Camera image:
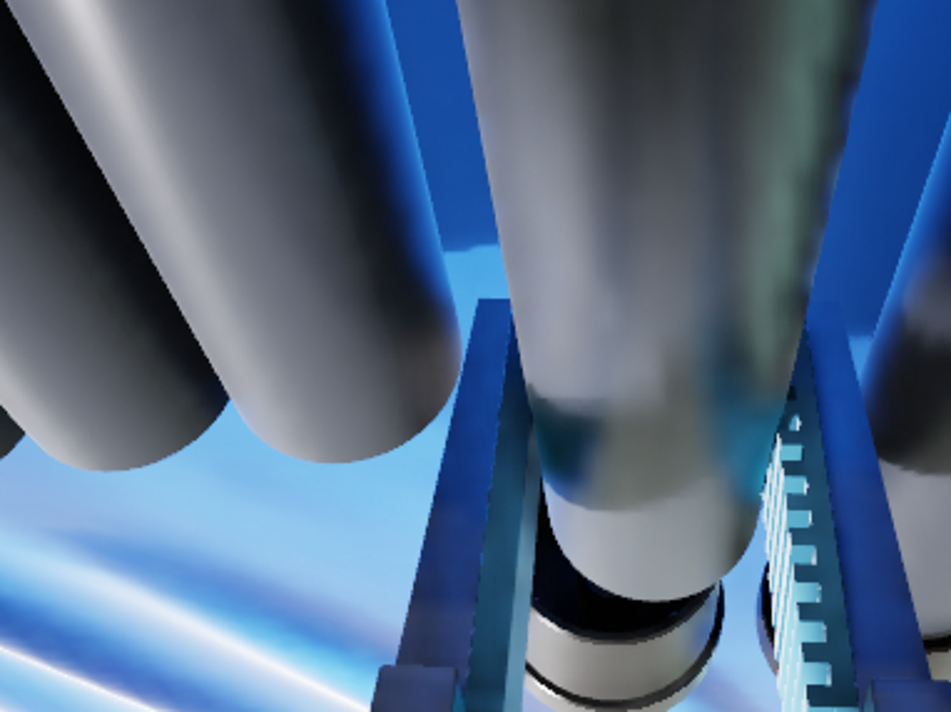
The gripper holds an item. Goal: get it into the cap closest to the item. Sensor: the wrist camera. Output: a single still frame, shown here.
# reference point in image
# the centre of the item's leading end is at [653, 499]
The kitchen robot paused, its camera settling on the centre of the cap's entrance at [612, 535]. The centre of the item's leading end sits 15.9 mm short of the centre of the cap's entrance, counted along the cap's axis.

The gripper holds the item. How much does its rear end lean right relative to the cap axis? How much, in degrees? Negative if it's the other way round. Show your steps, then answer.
Leading end at [653, 499]
50 mm back along its center line: [657, 299]
If it were straight, that would be at [675, 263]
The difference has a component of 15.1 px left
At about 11.61 px/mm, that's 15.1 / 11.61 = 1.3 mm
Its rear end leans asin(1.3 / 50) = 1° that way, so its leading end points right
Answer: -1
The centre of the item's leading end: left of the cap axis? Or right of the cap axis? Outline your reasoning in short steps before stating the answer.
Leading end at [653, 499], cap at [612, 535]
Gap along the axis ≈ 15.9 mm
Pushed straight in, it lands at [648, 549]
Its miss has a component of 37.0 px right
Scale that way ≈ 7.78 px/mm
Offset = 37.0 / 7.78 = 4.8 mm
Answer: Right
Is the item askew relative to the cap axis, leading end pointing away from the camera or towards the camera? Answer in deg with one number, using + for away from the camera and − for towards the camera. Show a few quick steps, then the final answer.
If it were straight, the item would be seen about 24° from end-on
It's seen about 20° from end-on
Its rear end leans 24 - 20 = 4° towards the camera, so its leading end points away from the camera
Answer: +4
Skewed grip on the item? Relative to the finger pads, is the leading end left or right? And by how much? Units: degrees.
Right, 1°
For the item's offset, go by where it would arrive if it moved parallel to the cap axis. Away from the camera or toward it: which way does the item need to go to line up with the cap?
away
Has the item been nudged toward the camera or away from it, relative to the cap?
Toward it
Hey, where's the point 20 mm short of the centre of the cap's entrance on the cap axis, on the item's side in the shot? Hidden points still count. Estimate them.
[614, 468]
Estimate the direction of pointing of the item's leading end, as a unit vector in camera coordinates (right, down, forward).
[0.06, 0.45, 0.89]
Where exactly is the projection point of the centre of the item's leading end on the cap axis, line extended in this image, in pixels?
[614, 483]
